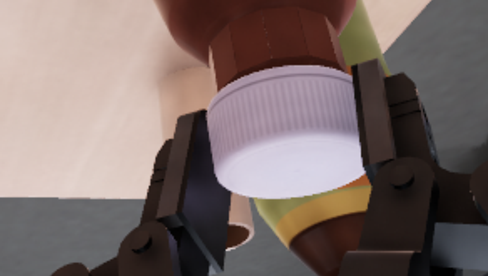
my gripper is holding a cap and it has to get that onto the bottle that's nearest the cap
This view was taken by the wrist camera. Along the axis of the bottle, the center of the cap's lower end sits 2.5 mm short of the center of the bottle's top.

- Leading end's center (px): (285, 103)
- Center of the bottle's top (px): (282, 94)
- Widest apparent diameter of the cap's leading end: 159 px
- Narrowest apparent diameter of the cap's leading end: 72 px
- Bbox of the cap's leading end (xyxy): [206, 62, 363, 137]
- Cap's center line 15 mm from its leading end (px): (293, 156)
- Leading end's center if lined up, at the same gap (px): (284, 102)
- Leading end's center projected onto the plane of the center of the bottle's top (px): (283, 95)
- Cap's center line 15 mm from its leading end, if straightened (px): (297, 154)

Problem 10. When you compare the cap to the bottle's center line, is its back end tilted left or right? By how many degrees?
Left, 3.6 degrees

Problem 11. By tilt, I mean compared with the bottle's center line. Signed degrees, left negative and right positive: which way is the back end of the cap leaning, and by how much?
-3.6°

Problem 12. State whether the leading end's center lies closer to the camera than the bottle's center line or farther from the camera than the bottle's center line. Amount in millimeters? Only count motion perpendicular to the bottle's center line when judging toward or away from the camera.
Farther, 0.2 mm

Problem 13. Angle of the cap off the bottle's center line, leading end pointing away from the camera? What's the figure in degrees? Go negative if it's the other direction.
-2.5

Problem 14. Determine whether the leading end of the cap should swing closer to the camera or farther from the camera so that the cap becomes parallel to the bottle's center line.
Farther
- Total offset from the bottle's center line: 0.3 mm
